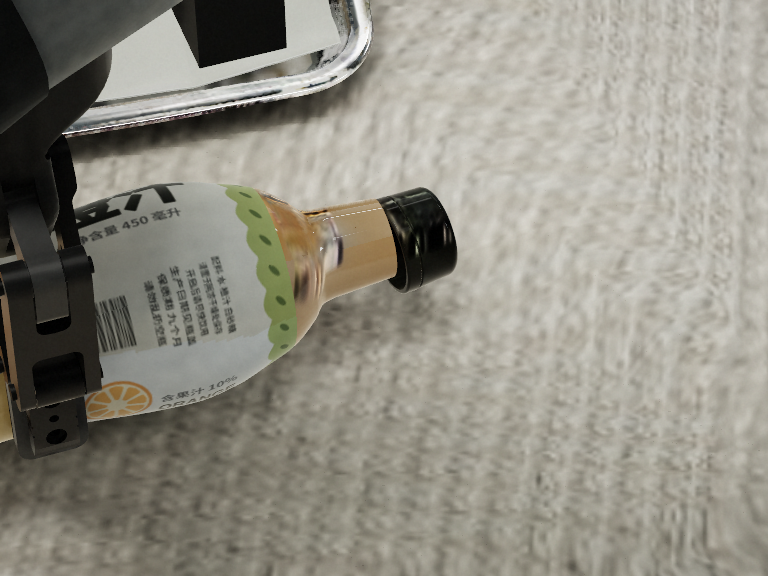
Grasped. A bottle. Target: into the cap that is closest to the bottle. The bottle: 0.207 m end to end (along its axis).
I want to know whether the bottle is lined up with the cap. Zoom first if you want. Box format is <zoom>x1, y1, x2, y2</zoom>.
<zoom>130, 80, 550, 500</zoom>
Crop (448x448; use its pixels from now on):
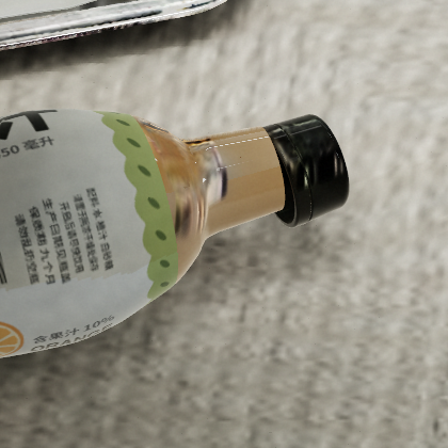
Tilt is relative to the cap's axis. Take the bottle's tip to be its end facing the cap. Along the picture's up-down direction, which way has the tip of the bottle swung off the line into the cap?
Downward
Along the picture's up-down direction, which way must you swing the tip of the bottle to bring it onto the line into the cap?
Upward
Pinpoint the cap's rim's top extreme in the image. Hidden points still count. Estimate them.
(258,134)
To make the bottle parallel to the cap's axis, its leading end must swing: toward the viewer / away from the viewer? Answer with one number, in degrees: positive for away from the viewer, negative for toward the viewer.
+3.3
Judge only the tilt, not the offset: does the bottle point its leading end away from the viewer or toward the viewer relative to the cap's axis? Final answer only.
toward
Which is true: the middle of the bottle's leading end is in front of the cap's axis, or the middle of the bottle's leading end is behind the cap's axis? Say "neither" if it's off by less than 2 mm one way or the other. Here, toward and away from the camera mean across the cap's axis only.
in front
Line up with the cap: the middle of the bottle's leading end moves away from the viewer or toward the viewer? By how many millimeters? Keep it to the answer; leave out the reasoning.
away, 6.2 mm
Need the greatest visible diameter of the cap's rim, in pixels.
94 px
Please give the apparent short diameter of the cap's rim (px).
28 px
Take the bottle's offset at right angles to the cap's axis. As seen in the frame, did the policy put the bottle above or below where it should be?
Above
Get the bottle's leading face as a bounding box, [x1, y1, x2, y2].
[254, 125, 285, 210]
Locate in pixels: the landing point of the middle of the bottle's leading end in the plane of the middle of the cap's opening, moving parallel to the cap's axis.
(275,165)
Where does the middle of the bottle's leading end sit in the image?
(269,167)
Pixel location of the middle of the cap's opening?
(274,178)
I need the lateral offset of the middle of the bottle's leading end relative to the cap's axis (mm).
7.2 mm
